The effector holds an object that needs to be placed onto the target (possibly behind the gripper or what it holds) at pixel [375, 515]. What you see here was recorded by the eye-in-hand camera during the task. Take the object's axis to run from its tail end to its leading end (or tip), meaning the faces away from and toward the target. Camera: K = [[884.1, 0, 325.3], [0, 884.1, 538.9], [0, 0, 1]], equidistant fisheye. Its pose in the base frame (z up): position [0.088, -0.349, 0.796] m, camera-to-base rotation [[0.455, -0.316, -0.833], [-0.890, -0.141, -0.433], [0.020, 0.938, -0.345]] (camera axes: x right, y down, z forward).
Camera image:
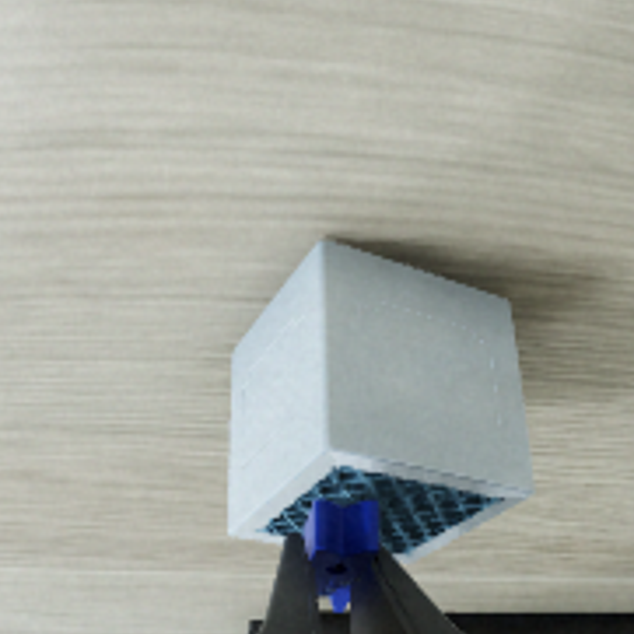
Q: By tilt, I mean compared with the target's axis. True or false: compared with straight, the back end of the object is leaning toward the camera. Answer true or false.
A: false

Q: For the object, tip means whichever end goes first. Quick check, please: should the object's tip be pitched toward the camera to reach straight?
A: No

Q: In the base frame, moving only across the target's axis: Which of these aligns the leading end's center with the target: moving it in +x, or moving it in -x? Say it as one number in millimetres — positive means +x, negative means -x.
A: +3

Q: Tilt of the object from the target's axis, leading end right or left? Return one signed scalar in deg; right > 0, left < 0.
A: +2

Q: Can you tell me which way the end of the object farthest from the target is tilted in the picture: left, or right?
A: Left

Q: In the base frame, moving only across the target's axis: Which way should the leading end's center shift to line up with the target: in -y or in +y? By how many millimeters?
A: -y, 8 mm

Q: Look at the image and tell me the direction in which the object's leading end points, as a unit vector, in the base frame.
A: [0.08, 0.01, -1.00]

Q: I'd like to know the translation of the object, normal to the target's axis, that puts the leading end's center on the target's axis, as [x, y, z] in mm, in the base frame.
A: [3.3, -7.6, 0.0]
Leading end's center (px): (327, 539)
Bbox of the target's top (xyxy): [224, 446, 540, 564]
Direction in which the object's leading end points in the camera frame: [0.00, -0.96, 0.27]
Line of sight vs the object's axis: 74 degrees
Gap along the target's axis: 4 mm
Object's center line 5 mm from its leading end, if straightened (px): (328, 567)
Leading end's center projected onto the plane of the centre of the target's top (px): (327, 514)
